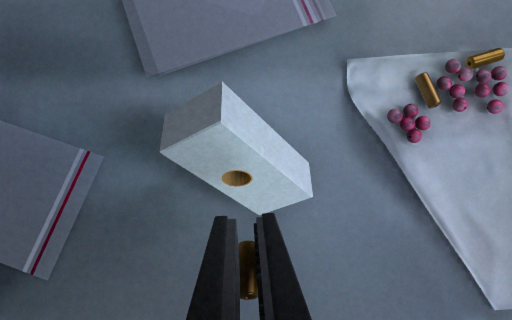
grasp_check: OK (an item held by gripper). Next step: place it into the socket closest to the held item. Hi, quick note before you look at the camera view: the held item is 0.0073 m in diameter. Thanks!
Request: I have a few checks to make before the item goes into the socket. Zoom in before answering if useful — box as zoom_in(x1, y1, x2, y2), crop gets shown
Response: zoom_in(130, 120, 330, 320)
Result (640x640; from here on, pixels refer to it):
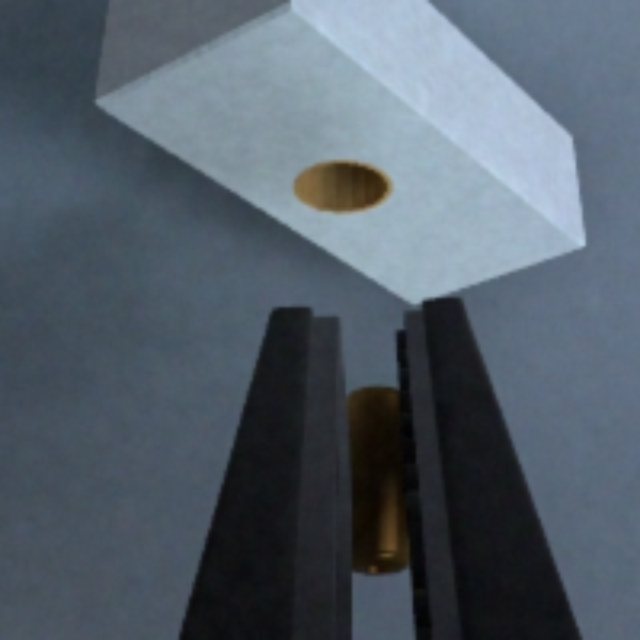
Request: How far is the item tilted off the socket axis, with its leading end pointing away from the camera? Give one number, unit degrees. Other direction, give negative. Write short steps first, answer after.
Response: Leading end at (376, 393)
10 mm back along its center line: (377, 480)
If it were straight, that would be at (377, 479)
The difference has a component of 1.7 px further from the camera
At about 3.05 px/mm, that's 1.7 / 3.05 = 0.6 mm
Its back end leans asin(0.6 / 10) = 3° that way, so its leading end points nearer to the camera
So: -3
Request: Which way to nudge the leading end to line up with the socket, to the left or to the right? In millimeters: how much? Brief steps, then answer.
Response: Leading end at (376, 393), socket at (342, 187)
Gap along the axis ≈ 26.7 mm
Pushed straight in, it lands at (374, 197)
Its miss has a component of 31.3 px to the right
Scale that way ≈ 7.88 px/mm
Offset = 31.3 / 7.88 = 4.0 mm
So: 4.0 mm left
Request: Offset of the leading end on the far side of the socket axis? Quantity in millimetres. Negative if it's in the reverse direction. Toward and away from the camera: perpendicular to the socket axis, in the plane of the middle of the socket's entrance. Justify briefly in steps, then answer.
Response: Leading end at (376, 393), socket at (342, 187)
Gap along the axis ≈ 26.7 mm
Pushed straight in, it lands at (374, 197)
Its miss has a component of 9.6 px further from the camera
Scale that way ≈ 4.18 px/mm
Offset = 9.6 / 4.18 = 2.3 mm
So: 2.3
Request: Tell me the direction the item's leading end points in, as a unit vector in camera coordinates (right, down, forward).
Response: [-0.02, -0.85, 0.53]
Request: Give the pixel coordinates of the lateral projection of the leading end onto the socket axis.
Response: (342, 386)
